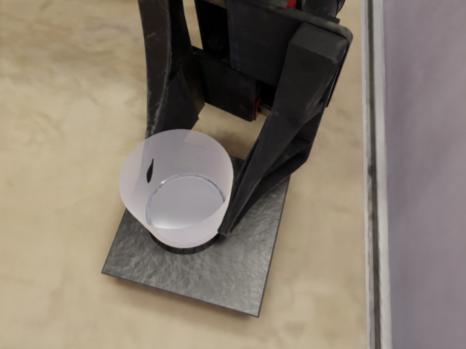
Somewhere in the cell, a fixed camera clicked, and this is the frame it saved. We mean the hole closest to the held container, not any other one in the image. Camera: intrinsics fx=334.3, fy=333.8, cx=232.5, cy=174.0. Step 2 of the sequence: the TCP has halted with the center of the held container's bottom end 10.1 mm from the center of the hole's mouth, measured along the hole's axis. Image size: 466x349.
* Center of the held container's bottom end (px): (187, 208)
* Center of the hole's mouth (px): (186, 212)
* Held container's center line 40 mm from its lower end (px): (177, 179)
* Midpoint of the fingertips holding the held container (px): (179, 205)
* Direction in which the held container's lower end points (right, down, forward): [0.00, 0.49, 0.87]
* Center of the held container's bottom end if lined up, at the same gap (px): (185, 209)
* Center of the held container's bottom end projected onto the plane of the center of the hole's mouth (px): (187, 212)

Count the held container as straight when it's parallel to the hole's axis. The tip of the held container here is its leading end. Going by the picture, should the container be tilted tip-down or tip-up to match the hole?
tip-up

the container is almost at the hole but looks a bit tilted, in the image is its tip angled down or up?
its tip is angled down.

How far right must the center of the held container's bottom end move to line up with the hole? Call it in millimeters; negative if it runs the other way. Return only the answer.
-0.6

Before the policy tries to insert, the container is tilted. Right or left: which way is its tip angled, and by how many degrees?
Right, 7.2 degrees

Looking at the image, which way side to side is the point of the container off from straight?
Right
